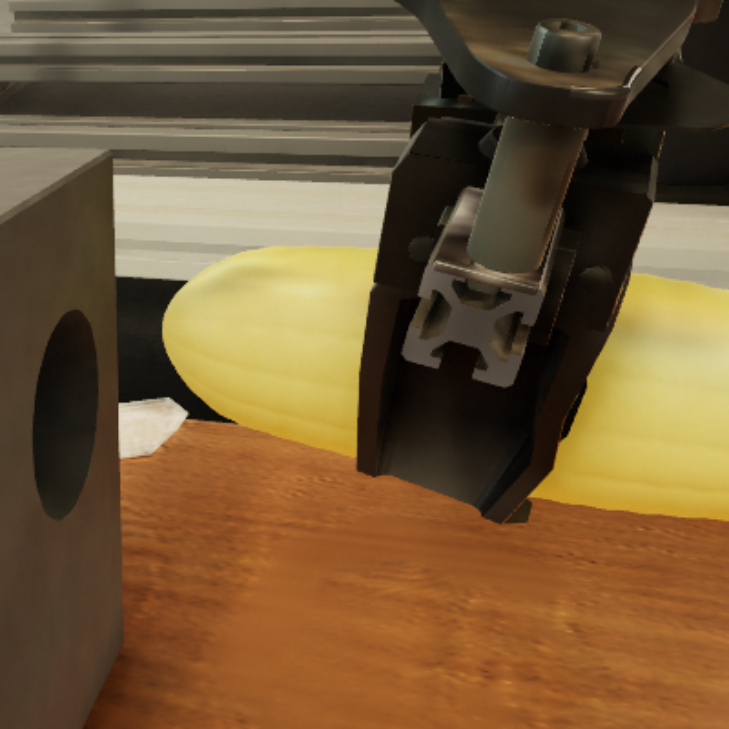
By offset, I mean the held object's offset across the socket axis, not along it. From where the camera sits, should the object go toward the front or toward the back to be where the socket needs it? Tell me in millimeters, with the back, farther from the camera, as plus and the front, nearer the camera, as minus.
-16.1 mm

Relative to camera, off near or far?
Far

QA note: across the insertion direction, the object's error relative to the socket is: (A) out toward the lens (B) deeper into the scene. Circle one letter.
B

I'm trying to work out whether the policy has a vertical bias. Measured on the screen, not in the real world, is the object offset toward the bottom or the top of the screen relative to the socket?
Top

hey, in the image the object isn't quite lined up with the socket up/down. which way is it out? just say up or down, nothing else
up

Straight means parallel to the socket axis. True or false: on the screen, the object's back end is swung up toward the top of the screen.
False

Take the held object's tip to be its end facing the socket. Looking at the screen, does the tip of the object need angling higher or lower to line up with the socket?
Lower

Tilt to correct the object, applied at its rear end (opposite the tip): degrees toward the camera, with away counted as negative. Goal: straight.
-3°

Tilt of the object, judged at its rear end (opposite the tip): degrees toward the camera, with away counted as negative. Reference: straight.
3°
